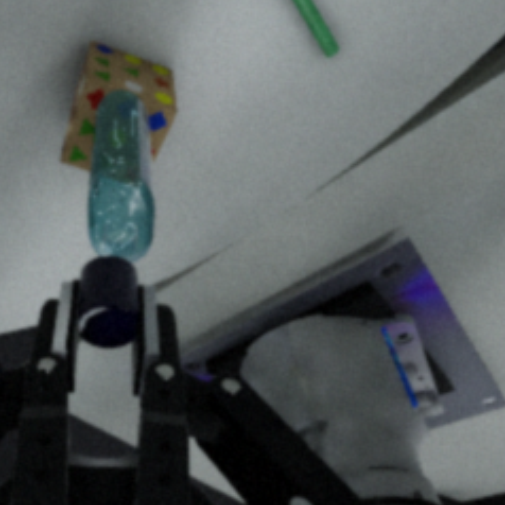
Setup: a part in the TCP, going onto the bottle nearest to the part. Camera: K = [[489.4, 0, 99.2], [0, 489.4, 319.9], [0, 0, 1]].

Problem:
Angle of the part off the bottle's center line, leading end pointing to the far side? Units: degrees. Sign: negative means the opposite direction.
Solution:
1.6
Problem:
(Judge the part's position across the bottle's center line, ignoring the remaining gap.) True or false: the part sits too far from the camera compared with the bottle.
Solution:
False
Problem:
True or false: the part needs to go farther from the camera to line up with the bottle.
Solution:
True
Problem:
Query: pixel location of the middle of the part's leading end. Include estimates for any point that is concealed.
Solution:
(108, 277)
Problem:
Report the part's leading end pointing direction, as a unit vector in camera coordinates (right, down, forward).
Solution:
[0.01, -0.74, 0.68]
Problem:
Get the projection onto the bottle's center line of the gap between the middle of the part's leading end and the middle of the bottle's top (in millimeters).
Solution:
39.3
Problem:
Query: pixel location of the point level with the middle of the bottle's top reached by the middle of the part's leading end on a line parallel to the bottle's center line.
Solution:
(110, 214)
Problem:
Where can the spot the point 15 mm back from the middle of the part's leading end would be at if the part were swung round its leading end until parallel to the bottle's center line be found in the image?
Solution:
(108, 306)
